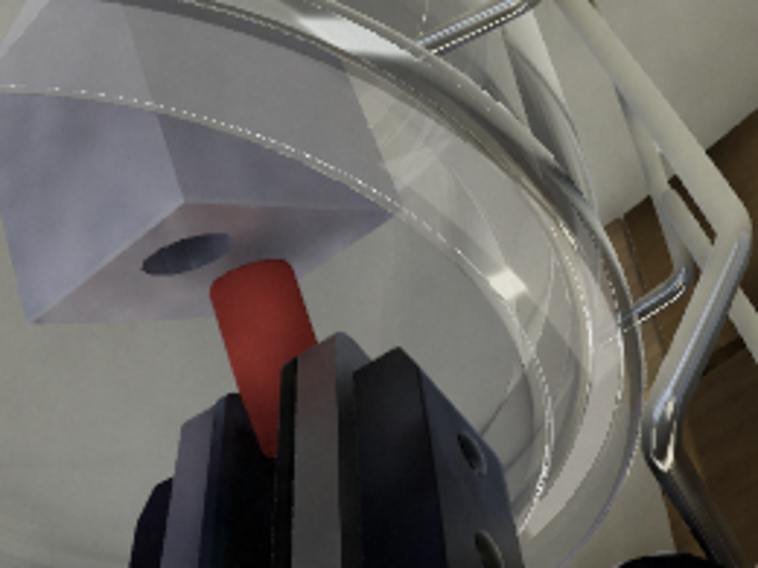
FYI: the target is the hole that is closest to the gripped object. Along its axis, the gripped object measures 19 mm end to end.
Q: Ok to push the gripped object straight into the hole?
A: No. Shift the gripped object 5 mm left and 5 mm closer to the camera. Then slide it straight in.

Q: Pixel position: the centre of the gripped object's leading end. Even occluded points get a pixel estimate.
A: (248, 275)

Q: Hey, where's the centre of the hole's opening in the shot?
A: (188, 255)

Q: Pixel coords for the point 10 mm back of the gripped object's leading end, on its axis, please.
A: (278, 361)

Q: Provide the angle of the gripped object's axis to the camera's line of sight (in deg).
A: 73.1 degrees

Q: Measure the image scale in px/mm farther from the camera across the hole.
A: 3.2

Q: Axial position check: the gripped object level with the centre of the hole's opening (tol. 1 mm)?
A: No

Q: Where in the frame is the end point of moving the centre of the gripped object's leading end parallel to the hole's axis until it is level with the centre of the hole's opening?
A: (241, 253)

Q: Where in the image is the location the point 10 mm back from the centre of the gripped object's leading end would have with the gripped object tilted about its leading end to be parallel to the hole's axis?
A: (278, 361)

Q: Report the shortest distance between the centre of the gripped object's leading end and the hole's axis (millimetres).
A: 7 mm
